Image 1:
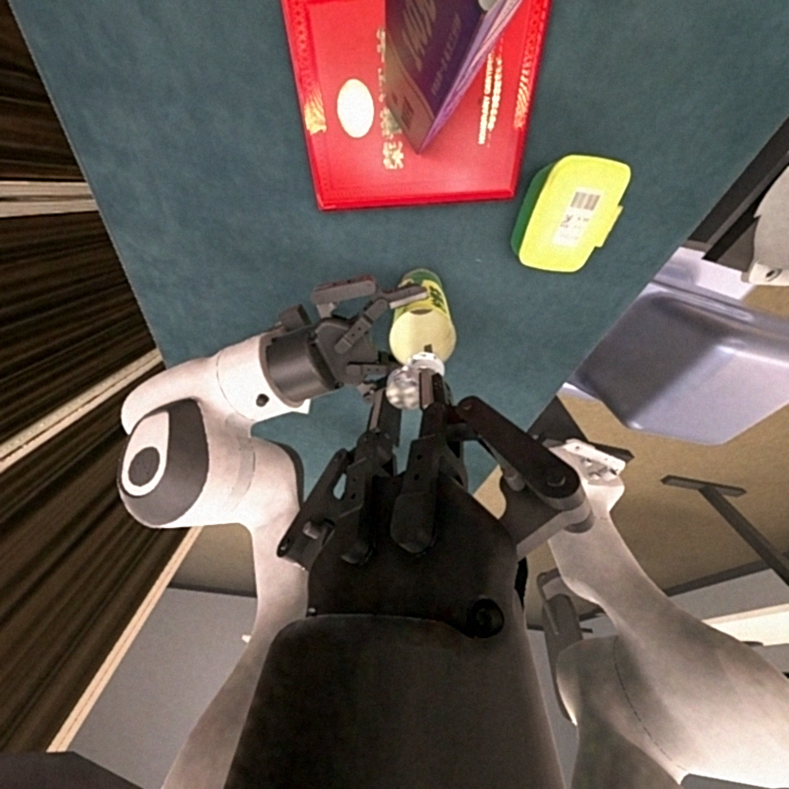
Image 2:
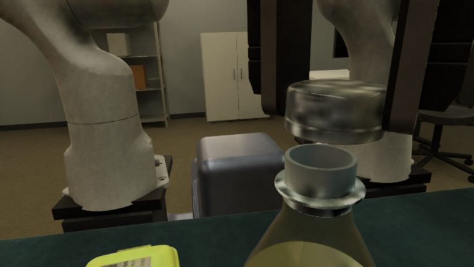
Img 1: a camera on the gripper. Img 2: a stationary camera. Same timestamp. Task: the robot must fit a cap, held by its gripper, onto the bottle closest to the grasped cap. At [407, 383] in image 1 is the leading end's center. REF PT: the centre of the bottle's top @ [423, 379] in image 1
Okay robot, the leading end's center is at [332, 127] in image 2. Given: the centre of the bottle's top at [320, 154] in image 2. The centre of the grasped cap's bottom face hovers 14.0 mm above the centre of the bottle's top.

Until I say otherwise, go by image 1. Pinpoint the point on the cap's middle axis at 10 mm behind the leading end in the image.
[406, 392]
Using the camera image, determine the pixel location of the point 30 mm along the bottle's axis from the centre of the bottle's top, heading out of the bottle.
[425, 406]
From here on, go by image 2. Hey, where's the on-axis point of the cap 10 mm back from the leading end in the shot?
[335, 93]
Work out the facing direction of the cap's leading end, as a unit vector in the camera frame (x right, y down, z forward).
[0.03, 0.94, 0.33]
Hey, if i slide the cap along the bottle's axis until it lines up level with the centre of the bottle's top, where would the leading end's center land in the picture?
[329, 171]
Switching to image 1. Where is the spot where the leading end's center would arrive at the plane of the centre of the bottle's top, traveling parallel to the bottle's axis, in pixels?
[407, 372]
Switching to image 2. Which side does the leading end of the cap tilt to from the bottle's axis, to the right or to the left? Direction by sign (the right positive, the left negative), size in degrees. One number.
-1
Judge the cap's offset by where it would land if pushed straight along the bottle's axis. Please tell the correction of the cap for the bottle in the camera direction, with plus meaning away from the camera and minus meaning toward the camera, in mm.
+13 mm
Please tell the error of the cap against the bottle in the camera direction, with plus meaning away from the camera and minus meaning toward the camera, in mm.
-13 mm
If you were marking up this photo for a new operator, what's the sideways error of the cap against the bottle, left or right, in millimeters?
Right, 3 mm
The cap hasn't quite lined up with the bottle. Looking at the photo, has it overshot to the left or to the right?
It has overshot to the right.
